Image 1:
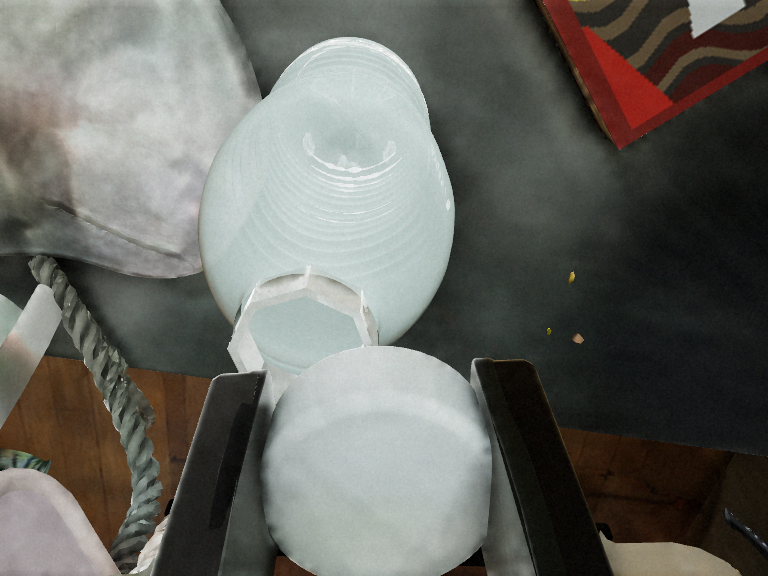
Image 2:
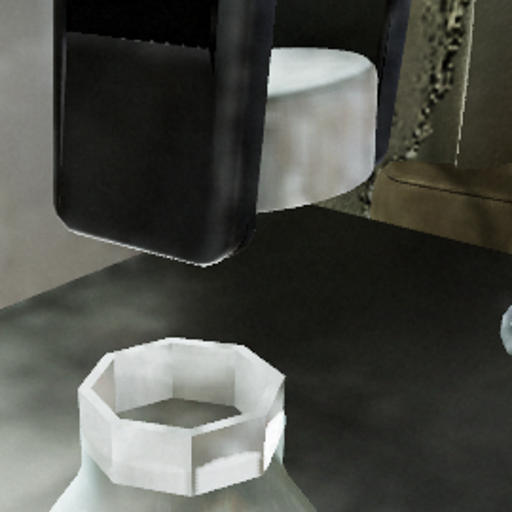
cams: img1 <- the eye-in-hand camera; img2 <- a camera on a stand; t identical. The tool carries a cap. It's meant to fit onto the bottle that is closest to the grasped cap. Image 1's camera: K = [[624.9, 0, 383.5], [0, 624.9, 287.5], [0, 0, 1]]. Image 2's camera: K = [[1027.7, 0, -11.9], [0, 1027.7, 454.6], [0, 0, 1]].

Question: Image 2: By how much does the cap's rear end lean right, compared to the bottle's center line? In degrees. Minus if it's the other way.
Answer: -3.1

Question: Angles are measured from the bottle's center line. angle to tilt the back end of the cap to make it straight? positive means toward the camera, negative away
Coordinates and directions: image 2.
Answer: +2.7°

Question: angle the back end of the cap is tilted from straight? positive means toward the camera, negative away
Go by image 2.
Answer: -2.7°

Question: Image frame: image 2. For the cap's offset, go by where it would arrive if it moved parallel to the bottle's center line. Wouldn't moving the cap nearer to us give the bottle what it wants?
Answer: Yes

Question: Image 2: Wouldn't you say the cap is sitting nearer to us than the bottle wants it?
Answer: No
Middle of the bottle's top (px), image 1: (303, 354)
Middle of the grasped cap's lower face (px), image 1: (379, 441)
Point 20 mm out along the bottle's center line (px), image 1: (288, 435)
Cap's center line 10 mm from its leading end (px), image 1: (381, 493)
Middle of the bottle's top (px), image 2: (180, 381)
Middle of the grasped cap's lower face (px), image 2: (239, 177)
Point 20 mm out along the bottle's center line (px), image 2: (181, 223)
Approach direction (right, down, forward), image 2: [0.10, 0.84, 0.53]
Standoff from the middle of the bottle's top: 21.6 mm
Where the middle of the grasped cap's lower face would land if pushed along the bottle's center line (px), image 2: (234, 342)
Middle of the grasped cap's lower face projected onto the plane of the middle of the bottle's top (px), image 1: (378, 352)
